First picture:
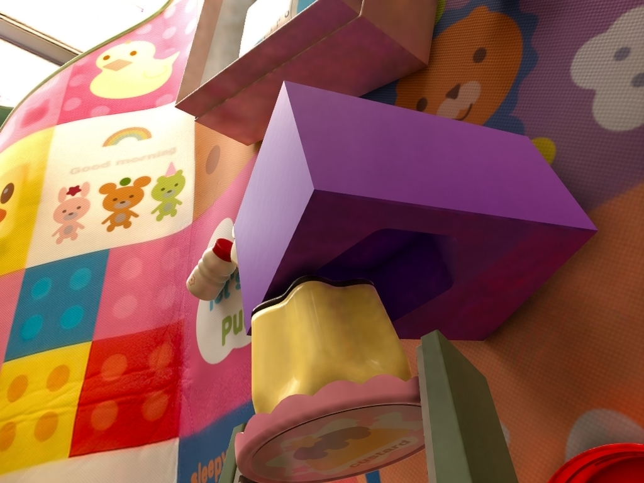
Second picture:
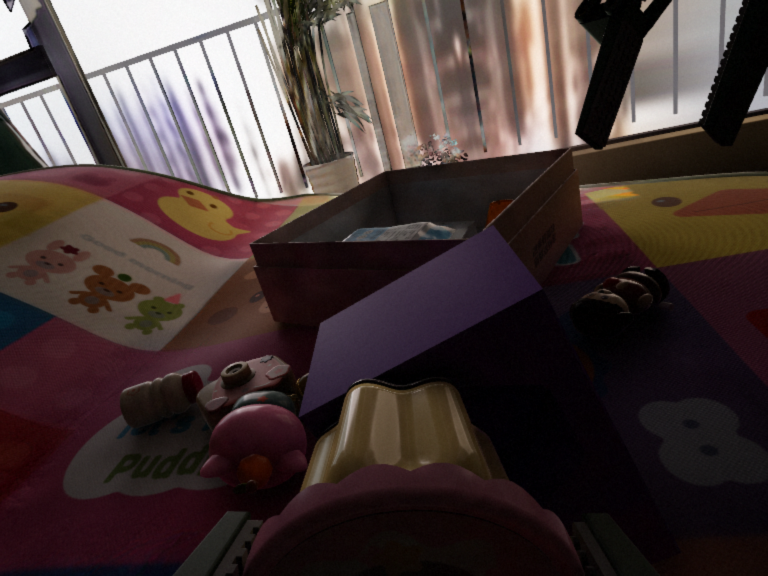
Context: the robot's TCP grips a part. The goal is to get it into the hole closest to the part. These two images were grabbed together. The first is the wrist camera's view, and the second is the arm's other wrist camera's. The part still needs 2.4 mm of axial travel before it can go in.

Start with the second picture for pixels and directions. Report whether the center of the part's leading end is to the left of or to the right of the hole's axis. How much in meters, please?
0.0194 m left
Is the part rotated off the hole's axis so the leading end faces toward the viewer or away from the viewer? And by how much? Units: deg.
1 deg toward
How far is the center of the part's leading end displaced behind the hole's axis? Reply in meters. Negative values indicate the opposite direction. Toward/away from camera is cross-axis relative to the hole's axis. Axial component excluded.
-0.0131
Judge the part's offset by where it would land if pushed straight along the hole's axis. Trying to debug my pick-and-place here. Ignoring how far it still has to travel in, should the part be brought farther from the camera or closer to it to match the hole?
Farther
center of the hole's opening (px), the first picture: (385, 281)
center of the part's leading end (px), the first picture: (316, 310)
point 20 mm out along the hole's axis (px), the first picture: (405, 336)
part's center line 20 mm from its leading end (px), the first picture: (329, 368)
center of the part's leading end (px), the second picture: (402, 438)
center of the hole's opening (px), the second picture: (485, 459)
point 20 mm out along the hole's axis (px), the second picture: (504, 526)
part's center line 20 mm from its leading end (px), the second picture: (406, 506)
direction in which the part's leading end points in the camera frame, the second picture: [0.00, -0.42, 0.91]
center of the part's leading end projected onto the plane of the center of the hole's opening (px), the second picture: (402, 431)
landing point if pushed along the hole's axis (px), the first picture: (314, 304)
